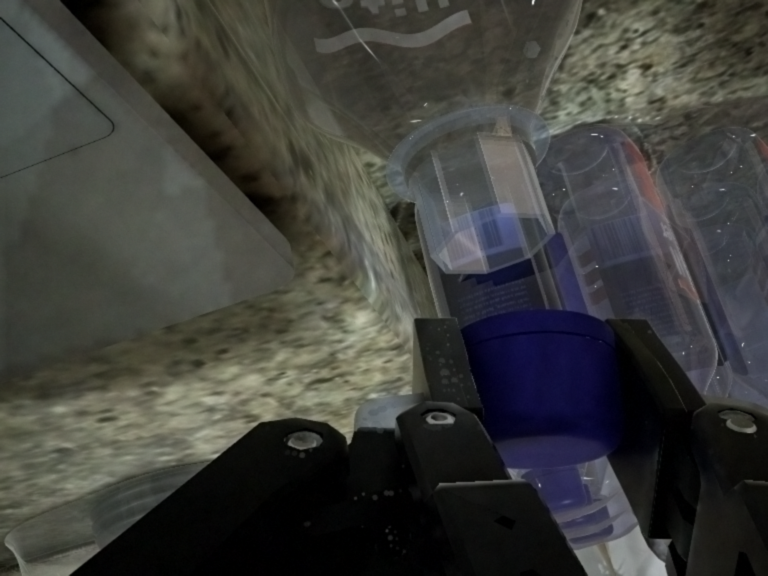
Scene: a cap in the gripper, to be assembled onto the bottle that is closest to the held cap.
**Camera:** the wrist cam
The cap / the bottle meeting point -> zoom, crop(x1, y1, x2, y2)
crop(380, 160, 760, 540)
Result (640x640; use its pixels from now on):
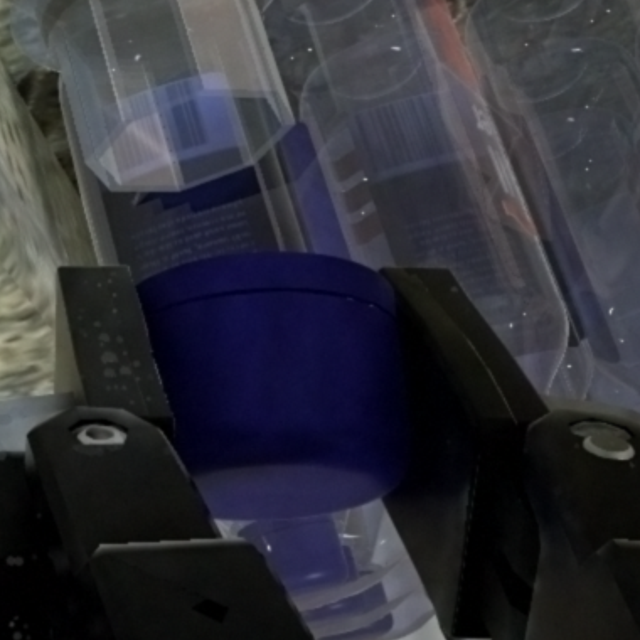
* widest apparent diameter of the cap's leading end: 277 px
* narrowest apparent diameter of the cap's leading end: 100 px
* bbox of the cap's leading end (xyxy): [117, 250, 394, 351]
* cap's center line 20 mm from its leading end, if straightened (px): (307, 484)
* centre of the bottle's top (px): (191, 143)
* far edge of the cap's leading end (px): (266, 350)
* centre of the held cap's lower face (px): (254, 304)
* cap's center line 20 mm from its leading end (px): (268, 488)
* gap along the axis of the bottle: 19.1 mm
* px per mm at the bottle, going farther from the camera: 3.9

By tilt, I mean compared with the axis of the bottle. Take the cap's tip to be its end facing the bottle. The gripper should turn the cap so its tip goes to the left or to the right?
So the tip goes to the left.

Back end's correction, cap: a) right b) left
a
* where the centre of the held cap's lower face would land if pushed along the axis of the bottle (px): (208, 150)
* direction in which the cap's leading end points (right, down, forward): [-0.01, -0.91, 0.42]

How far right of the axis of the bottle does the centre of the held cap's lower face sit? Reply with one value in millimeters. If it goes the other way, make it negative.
1.6

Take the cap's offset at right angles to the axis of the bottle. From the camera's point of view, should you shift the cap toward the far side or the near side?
The near side
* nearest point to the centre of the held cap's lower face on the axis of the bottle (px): (237, 300)
